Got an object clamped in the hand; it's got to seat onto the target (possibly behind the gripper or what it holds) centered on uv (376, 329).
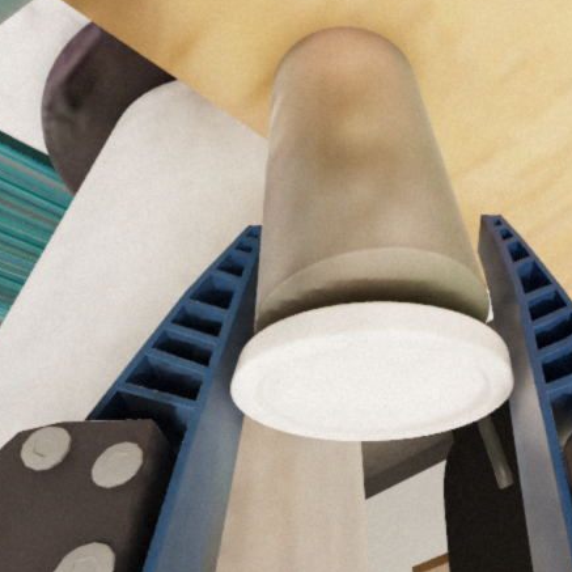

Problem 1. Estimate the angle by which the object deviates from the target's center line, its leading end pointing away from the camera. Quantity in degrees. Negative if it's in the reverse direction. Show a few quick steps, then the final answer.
Leading end at (375, 367)
10 mm back along its center line: (375, 434)
If it were straight, that would be at (383, 430)
The difference has a component of 3.3 px further from the camera
At about 3.0 px/mm, that's 3.3 / 3.0 = 1.1 mm
Its tail end leans asin(1.1 / 10) = 6° that way, so its leading end points nearer to the camera
Answer: -6
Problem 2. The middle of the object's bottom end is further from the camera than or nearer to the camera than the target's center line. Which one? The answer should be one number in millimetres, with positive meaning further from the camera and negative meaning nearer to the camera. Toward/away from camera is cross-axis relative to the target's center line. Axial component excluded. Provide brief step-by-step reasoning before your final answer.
Leading end at (375, 367), target at (376, 329)
Gap along the axis ≈ 5.6 mm
Pushed straight on, it lands at (371, 337)
Its miss has a component of 7.0 px further from the camera
Scale that way ≈ 3.42 px/mm
Offset = 7.0 / 3.42 = 2.0 mm
Answer: 2.0
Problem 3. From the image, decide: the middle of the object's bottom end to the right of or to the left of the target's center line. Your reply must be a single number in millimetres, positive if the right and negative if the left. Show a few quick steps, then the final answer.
Leading end at (375, 367), target at (376, 329)
Gap along the axis ≈ 5.6 mm
Pushed straight on, it lands at (371, 337)
Its miss has a component of 5.9 px to the left
Scale that way ≈ 6.06 px/mm
Offset = 5.9 / 6.06 = 1.0 mm
Answer: -1.0
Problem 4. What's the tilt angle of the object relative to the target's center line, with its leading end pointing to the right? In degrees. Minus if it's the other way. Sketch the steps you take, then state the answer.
Leading end at (375, 367)
10 mm back along its center line: (375, 434)
If it were straight, that would be at (383, 430)
The difference has a component of 8.3 px to the left
At about 6.97 px/mm, that's 8.3 / 6.97 = 1.2 mm
Its tail end leans asin(1.2 / 10) = 7° that way, so its leading end points to the right
Answer: 7
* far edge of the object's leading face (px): (383, 413)
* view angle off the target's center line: 56°
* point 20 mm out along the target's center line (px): (393, 455)
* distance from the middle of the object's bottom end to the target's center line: 2.3 mm
